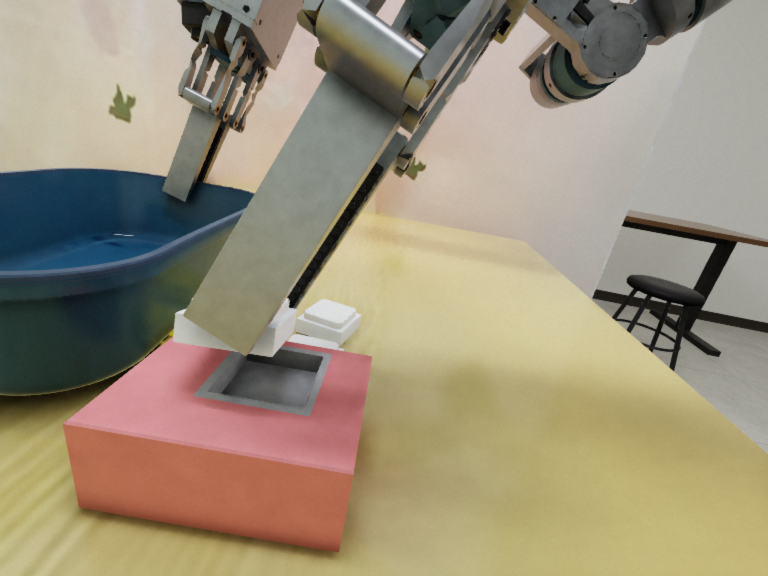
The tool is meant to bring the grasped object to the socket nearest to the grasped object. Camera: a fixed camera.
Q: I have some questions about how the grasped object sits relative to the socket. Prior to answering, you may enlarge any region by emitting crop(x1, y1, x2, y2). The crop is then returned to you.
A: crop(0, 180, 370, 550)
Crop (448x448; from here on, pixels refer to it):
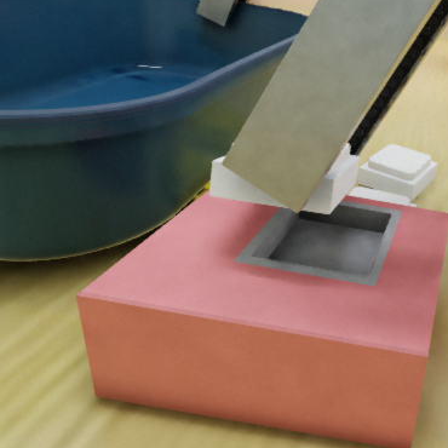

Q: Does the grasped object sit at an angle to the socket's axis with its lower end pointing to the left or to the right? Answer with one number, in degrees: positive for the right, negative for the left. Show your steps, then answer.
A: Lower end at [291, 189]
10 mm back along its center line: [295, 156]
If it were straight, that would be at [292, 159]
The difference has a component of 2.7 px to the right
At about 3.71 px/mm, that's 2.7 / 3.71 = 0.7 mm
Its upper end leans asin(0.7 / 10) = 4° that way, so its lower end points to the left
Answer: -4

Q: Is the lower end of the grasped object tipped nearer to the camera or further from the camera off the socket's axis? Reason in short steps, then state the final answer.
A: If it were straight, the grasped object would be seen about 60° from end-on
It's seen about 72° from end-on
Its upper end leans 72 - 60 = 12° further from the camera, so its lower end points nearer to the camera
Answer: Nearer

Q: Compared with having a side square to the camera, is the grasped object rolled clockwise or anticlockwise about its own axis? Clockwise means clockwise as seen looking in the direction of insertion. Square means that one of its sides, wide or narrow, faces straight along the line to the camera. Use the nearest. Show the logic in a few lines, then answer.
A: Across its lower end, its midline runs from [237, 181] to [344, 197]
Square to the camera, that would run from [232, 185] to [345, 192]
So it's rolled about 18° clockwise
Answer: Clockwise

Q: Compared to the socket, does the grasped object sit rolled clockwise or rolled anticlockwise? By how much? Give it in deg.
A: Anticlockwise, 3°
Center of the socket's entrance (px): [329, 232]
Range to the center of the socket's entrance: 14.5 cm
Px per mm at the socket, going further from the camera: 1.9
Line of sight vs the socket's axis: 54°
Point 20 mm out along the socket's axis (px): [333, 175]
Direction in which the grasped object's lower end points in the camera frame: [-0.17, 0.98, 0.13]
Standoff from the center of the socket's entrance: 13.5 mm
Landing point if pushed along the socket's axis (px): [290, 227]
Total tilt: 13°
